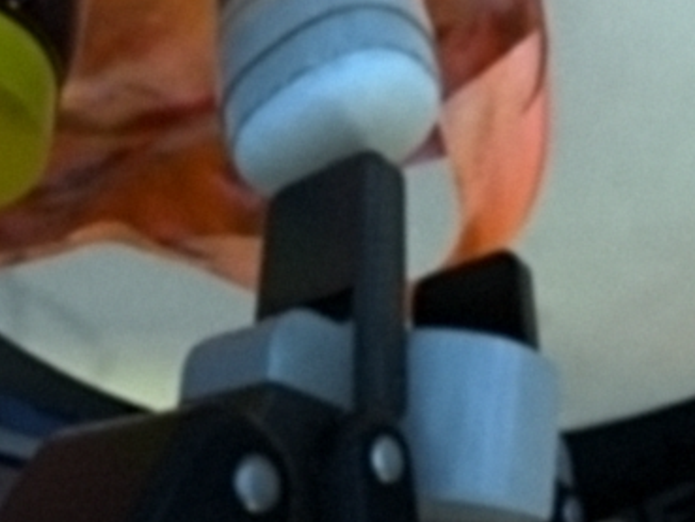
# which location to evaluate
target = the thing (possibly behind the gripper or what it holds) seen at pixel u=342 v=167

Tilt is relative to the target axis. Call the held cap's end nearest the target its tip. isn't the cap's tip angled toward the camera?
yes
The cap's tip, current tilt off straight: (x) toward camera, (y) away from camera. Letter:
x
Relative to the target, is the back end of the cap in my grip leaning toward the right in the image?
No
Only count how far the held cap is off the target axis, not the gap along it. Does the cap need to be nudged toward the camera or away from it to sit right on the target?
Toward it
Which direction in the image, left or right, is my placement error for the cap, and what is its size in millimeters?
Right, 4 mm
